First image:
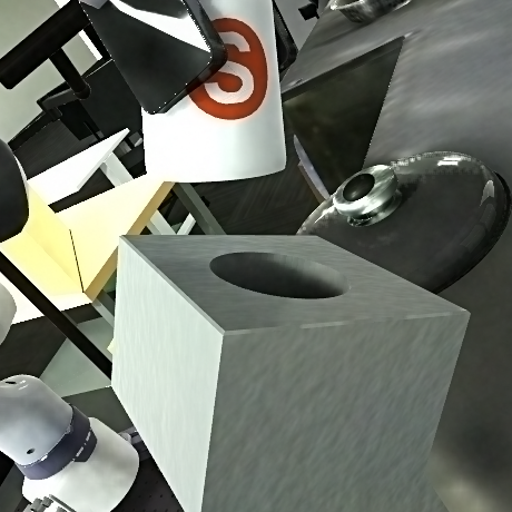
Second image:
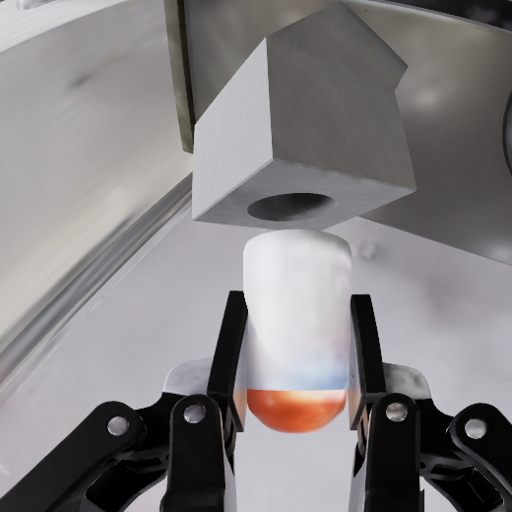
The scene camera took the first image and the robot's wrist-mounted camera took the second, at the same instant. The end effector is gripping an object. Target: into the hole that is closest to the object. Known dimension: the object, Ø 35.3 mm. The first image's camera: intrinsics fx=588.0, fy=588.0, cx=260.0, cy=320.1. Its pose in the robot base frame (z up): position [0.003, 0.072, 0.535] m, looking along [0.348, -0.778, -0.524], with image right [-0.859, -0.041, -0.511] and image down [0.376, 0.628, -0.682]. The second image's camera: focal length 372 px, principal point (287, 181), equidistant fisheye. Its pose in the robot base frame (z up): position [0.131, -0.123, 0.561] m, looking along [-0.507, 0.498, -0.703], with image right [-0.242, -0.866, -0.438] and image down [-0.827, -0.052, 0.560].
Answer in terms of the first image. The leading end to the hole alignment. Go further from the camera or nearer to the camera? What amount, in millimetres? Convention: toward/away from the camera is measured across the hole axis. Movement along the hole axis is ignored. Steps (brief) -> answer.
The first image: leading end at (217, 172), hole at (280, 273)
The second image: leading end at (297, 249), hole at (292, 208)
Let g be the gap along the axis, d the offset away from the first image's camera, and s the offset to the right in the first image
s ≈ -19.3 mm
In the first image it looks 22.7 mm out along the axis: 0.96 g + 0.29 d + 0.02 s = 22.7
In the second image it looks 0.7 mm across the axis (right is positive): 0.91 d + 0.42 s = 0.7
Solving: g = 21.1 mm, d = 9.7 mm
=> Nearer, 9.7 mm
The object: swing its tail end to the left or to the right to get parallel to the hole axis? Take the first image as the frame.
Right
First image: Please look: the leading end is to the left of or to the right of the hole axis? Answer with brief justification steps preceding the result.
Leading end at (217, 172), hole at (280, 273)
Gap along the axis ≈ 21.2 mm
Pushed straight in, it lands at (208, 252)
Its miss has a component of 74.0 px to the left
Scale that way ≈ 3.84 px/mm
Offset = 74.0 / 3.84 = 19.3 mm
=> Left
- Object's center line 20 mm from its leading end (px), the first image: (210, 87)
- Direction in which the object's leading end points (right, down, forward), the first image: [0.05, 0.93, 0.37]
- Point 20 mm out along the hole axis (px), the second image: (295, 257)
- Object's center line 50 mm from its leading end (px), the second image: (296, 405)
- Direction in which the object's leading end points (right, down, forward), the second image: [0.01, -0.85, 0.53]
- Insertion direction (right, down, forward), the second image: [-0.07, -0.92, 0.37]
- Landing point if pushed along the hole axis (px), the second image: (292, 189)
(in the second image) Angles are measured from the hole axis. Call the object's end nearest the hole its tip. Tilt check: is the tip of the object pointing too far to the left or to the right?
right
